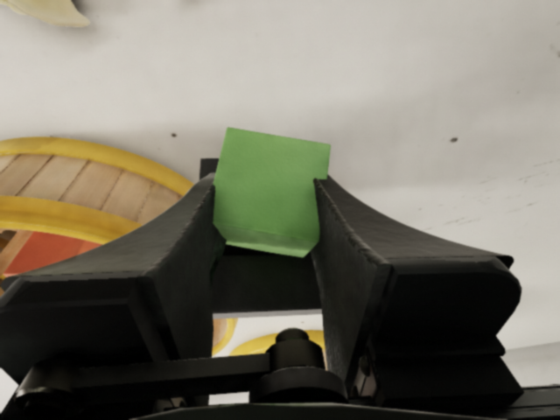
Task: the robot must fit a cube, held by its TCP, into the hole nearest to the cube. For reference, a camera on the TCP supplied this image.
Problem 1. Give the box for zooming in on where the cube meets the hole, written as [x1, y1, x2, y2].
[170, 140, 390, 360]
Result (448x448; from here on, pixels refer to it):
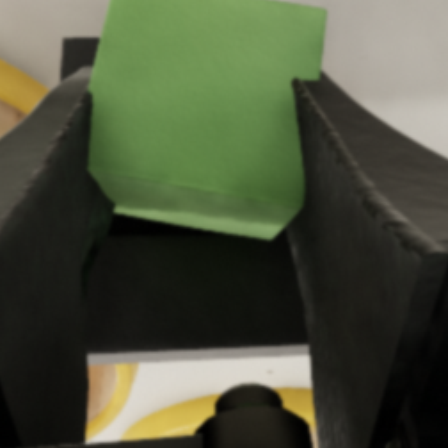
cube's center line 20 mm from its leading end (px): (200, 112)
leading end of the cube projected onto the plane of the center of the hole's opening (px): (200, 149)
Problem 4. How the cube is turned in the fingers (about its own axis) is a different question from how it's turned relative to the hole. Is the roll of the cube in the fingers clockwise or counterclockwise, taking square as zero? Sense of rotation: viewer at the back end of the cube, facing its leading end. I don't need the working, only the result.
clockwise
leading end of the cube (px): (200, 146)
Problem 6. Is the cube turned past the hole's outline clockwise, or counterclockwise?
clockwise
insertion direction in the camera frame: [-0.05, 0.39, 0.92]
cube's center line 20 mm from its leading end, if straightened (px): (201, 102)
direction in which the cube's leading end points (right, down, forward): [-0.04, 0.30, 0.95]
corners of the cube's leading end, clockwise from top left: (134, 58), (293, 84), (273, 241), (100, 213)
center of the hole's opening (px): (185, 149)
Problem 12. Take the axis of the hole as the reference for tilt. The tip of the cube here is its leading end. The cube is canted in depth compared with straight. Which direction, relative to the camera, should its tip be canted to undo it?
Toward the camera
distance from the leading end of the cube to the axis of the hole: 3.2 mm
